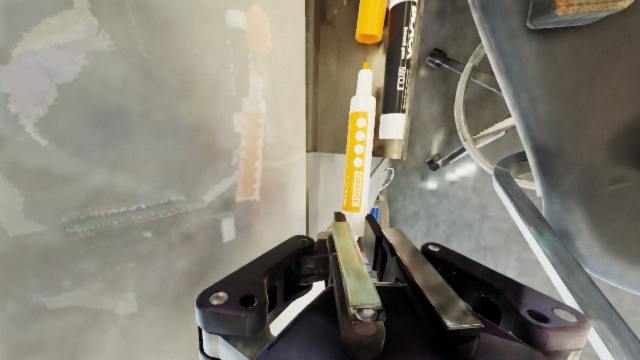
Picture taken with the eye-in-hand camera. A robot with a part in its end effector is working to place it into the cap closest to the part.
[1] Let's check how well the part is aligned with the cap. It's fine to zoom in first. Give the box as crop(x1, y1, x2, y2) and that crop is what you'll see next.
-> crop(300, 0, 430, 130)
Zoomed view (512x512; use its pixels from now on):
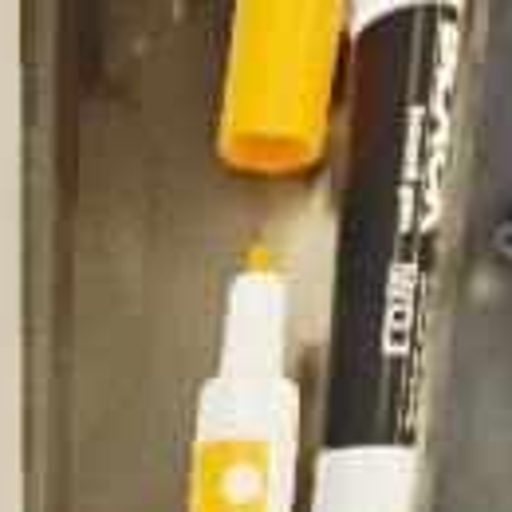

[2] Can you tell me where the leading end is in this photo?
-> (262,247)

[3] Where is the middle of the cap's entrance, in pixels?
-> (268,152)

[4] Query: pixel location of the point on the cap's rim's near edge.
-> (271,136)

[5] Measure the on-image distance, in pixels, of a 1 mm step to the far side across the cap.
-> 2.3

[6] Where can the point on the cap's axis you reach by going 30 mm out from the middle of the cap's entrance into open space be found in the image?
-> (244,333)

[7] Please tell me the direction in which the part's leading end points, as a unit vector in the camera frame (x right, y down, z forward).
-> [0.09, -1.00, 0.02]

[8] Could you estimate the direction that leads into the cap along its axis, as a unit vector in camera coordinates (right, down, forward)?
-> [0.11, -0.97, -0.21]

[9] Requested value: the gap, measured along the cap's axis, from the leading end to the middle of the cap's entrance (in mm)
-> 17 mm

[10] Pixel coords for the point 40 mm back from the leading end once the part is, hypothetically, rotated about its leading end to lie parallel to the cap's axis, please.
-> (229,482)

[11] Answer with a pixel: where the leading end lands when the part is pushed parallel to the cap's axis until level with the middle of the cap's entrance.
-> (276,141)

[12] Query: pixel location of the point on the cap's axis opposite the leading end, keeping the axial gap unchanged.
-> (254,254)

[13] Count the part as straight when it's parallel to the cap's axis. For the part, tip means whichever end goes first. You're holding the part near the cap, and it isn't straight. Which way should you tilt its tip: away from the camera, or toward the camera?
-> toward

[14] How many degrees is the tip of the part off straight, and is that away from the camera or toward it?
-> 13°, away from the camera

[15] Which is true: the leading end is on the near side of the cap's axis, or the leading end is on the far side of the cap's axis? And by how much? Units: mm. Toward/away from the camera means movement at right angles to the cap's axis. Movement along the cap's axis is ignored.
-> Near side, 5 mm

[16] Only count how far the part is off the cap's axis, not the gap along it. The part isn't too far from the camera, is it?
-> No, it isn't.

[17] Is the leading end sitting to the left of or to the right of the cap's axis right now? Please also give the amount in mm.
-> Right, 1 mm

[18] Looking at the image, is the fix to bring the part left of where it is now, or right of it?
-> The fix is to bring it left.

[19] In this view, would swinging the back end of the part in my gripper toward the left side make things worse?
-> No

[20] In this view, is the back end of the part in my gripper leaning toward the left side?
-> No

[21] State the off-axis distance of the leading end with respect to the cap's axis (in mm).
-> 5 mm
